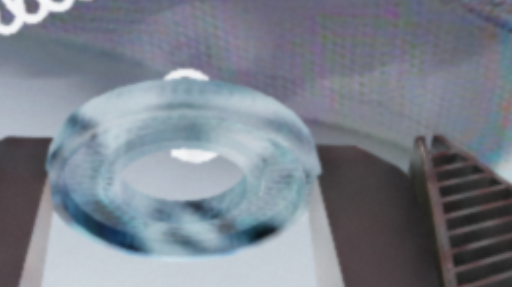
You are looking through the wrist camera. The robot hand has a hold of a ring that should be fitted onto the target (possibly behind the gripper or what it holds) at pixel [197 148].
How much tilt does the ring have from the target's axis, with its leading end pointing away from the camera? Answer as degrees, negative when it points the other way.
0
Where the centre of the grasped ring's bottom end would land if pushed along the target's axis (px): (182, 143)
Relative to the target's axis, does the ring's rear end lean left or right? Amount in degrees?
1° left
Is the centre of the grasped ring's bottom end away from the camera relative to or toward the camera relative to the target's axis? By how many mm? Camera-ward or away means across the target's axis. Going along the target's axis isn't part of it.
1.7 mm toward
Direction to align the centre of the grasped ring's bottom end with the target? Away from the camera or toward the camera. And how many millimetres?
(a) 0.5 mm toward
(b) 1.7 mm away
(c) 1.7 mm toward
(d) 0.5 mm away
b
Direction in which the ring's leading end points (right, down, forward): [-0.02, -0.74, 0.67]
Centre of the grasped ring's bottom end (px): (182, 164)
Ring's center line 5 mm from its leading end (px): (182, 188)
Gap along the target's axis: 4.8 mm
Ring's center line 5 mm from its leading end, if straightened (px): (183, 188)
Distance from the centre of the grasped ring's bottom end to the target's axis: 3.2 mm
